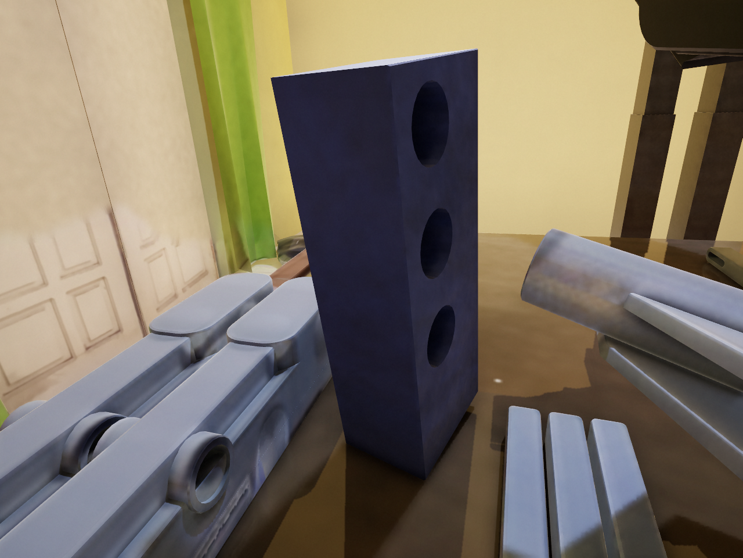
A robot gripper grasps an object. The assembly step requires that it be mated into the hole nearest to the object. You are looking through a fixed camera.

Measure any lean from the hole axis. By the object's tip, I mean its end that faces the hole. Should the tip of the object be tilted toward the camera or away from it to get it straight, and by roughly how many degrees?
Away from the camera, 3.4°
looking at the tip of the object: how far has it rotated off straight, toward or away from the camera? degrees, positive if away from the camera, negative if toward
-3.4°
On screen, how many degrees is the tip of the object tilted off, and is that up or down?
12.3°, up
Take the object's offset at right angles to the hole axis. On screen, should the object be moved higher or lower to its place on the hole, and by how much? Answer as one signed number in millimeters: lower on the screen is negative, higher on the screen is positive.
+1.8 mm
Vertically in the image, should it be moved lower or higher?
Higher
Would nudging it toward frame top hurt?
No
